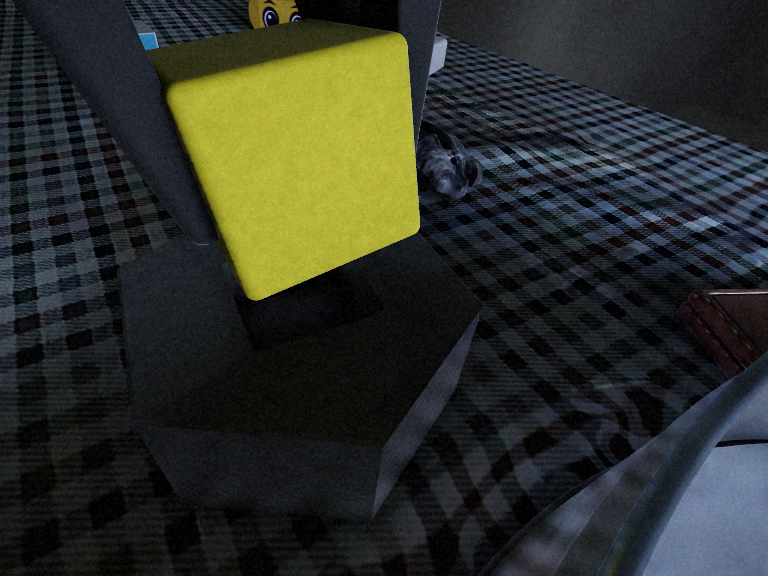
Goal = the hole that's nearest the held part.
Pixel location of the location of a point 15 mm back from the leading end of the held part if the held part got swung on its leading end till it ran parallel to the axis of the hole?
(302, 141)
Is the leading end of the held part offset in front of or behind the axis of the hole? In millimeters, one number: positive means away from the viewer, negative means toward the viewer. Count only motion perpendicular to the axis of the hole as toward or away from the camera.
-18.5
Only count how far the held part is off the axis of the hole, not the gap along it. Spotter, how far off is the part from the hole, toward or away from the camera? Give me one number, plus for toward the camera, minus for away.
+18.5 mm
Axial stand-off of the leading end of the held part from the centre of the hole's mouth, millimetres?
29.6 mm
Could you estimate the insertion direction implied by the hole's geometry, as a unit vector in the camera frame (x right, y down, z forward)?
[-0.08, 0.72, 0.68]
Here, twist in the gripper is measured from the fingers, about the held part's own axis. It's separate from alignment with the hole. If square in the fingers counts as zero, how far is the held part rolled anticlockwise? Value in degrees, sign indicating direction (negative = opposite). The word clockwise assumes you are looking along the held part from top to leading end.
0
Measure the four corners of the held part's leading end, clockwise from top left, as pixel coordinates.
(203, 225), (343, 176), (424, 234), (251, 309)
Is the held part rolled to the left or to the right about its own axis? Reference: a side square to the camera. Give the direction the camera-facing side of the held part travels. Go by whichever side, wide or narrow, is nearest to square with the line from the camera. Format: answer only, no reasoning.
Right
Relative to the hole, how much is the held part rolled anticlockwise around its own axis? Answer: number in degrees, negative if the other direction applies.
5
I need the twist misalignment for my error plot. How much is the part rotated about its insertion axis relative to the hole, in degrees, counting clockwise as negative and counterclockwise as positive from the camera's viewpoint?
5°
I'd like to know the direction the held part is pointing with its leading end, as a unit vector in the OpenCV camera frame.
[0.10, 0.77, 0.63]
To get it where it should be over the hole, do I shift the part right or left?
left
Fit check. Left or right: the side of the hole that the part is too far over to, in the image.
Right
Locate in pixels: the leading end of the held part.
(306, 229)
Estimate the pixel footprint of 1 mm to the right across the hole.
4.3
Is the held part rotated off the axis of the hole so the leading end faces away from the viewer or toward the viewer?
Toward
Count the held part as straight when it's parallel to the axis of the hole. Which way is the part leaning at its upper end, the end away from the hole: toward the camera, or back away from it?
Back away from it
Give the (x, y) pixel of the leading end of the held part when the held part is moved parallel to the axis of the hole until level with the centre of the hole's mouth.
(312, 345)
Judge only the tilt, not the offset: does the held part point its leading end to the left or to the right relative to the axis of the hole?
Right
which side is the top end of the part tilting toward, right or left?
left
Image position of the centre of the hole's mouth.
(300, 285)
